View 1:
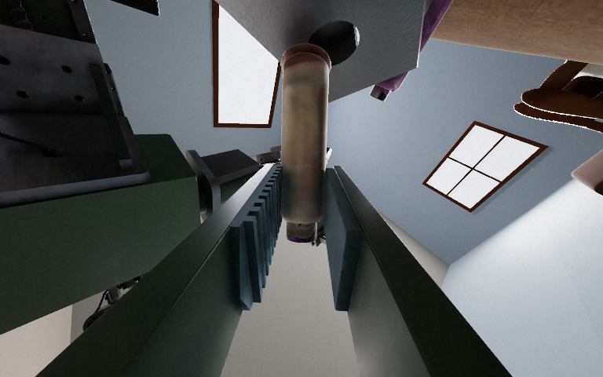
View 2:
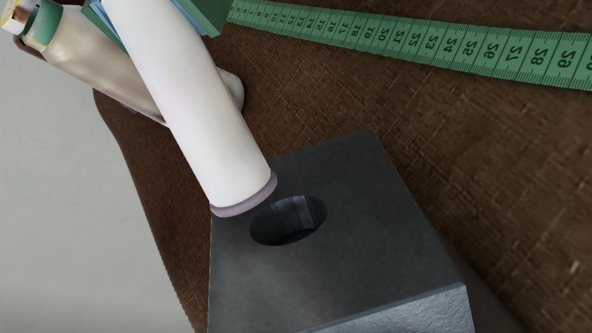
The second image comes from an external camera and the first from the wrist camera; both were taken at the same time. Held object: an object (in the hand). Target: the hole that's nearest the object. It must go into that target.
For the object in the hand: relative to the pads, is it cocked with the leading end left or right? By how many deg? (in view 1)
0°
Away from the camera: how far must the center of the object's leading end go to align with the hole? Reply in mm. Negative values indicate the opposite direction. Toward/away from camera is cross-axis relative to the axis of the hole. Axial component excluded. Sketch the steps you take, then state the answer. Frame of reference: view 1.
View 1: leading end at [306, 64], hole at [332, 47]
View 2: leading end at [245, 195], hole at [288, 219]
Let g be the gap along the axis, d the offset away from view 1's camera, and s the offset to the right in view 1
s ≈ -13.0 mm
In view 1 it looks 2.8 mm out along the axis: 0.78 g + 0.62 d + 0.05 s = 2.8
In view 2 it looks 11.7 mm out along the axis: 0.85 g - 0.47 d - 0.21 s = 11.7
Solving: g = 8.0 mm, d = -4.5 mm
Answer: +4.5
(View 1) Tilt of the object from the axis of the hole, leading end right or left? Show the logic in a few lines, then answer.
Leading end at [306, 64]
50 mm back along its center line: [303, 170]
If it were straight, that would be at [319, 169]
The difference has a component of 16.6 px left
At about 2.16 px/mm, that's 16.6 / 2.16 = 7.7 mm
Its rear end leans asin(7.7 / 50) = 9° that way, so its leading end points right
Answer: Right
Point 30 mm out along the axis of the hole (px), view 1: [340, 108]
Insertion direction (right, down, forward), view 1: [-0.13, -0.99, 0.03]
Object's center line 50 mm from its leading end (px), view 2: [165, 52]
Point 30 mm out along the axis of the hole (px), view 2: [257, 134]
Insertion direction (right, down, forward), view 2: [0.28, 0.85, 0.45]
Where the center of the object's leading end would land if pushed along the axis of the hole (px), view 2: [253, 215]
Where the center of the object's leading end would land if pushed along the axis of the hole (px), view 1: [303, 47]
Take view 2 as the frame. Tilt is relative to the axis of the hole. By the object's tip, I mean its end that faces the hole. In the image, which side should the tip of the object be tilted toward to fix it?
Left
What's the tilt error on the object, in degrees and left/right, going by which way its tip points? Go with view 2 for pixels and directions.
7° right
